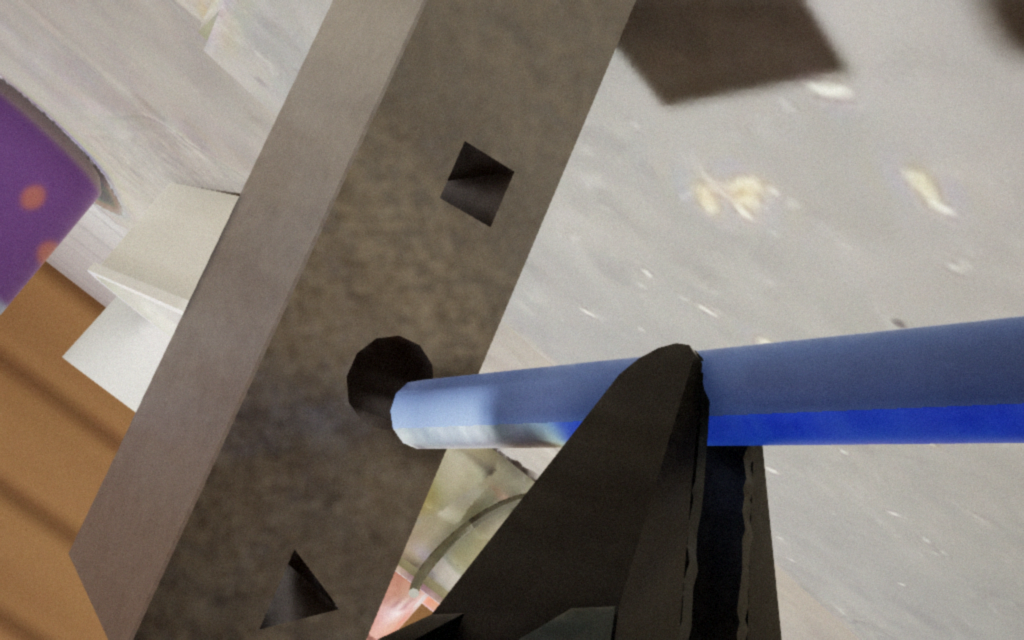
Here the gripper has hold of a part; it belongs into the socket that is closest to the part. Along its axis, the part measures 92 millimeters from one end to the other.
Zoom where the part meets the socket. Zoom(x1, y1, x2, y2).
zoom(250, 190, 610, 550)
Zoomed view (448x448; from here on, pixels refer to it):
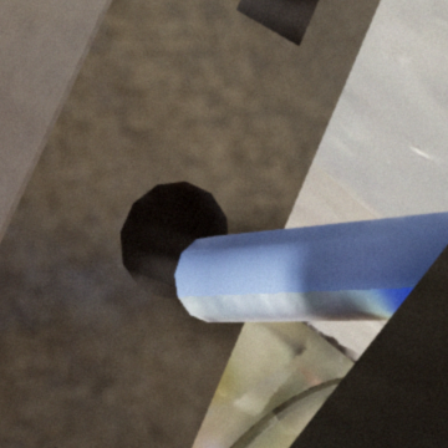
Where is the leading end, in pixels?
[211, 279]
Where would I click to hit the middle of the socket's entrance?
[175, 240]
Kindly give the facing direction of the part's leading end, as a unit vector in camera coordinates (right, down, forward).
[-0.62, 0.11, 0.78]
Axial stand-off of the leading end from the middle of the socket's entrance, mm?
8.6 mm
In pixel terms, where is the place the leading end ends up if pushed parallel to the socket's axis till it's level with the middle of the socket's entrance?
[176, 267]
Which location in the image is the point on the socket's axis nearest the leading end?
[211, 250]
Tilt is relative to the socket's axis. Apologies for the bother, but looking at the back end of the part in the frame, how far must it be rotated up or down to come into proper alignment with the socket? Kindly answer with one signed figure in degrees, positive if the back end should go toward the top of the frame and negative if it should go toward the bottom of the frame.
-12°
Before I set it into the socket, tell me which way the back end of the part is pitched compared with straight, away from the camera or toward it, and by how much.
Away from the camera by 5°
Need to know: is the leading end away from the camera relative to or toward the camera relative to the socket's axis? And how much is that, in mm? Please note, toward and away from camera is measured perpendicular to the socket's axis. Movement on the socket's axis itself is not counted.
Away, 1.0 mm
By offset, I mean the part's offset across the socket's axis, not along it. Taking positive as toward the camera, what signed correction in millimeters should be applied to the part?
+1.0 mm
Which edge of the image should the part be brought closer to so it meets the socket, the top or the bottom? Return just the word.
top
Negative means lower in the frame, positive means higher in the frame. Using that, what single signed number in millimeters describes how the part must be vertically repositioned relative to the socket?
+2.7 mm
